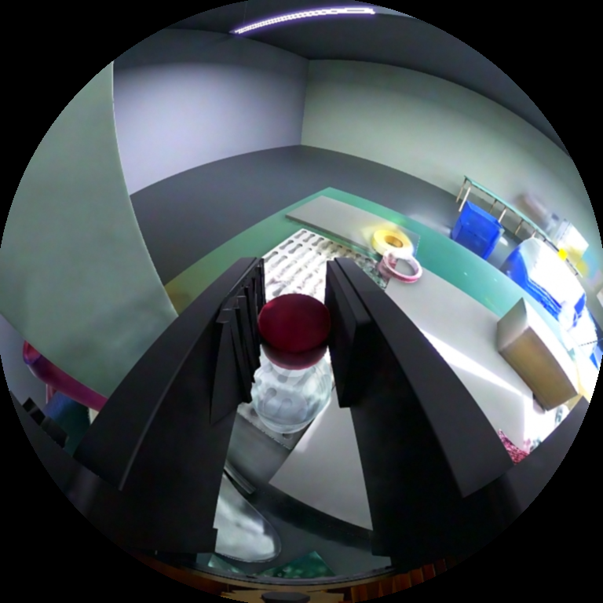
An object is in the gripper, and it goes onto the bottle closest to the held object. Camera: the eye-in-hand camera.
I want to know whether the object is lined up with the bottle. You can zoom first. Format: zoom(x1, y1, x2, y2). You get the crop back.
zoom(220, 270, 360, 410)
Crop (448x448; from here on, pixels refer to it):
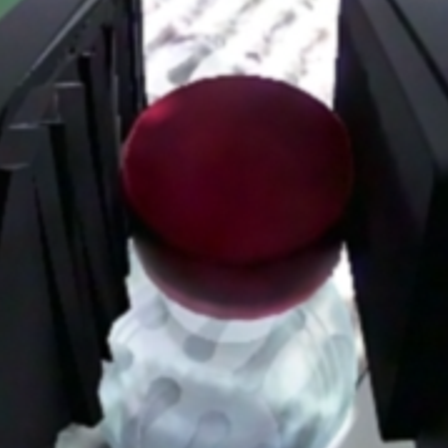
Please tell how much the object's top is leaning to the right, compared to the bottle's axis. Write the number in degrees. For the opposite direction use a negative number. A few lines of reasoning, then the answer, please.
Leading end at (238,226)
10 mm back along its center line: (238,178)
If it were straight, that would be at (244,180)
The difference has a component of 6.0 px to the left
At about 9.31 px/mm, that's 6.0 / 9.31 = 0.6 mm
Its top leans asin(0.6 / 10) = 3° that way, so its leading end points to the right
Answer: -3
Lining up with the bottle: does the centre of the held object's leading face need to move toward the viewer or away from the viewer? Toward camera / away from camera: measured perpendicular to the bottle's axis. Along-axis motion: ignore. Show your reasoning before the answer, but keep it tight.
Leading end at (238,226), bottle at (229,277)
Gap along the axis ≈ 25.8 mm
Pushed straight on, it lands at (228,309)
Its miss has a component of 32.3 px toward the viewer
Scale that way ≈ 5.87 px/mm
Offset = 32.3 / 5.87 = 5.5 mm
Answer: Away
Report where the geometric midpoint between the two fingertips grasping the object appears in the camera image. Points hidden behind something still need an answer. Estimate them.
(239,70)
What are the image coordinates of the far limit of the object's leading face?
(248,143)
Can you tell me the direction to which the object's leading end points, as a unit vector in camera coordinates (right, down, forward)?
[-0.02, 0.67, 0.74]
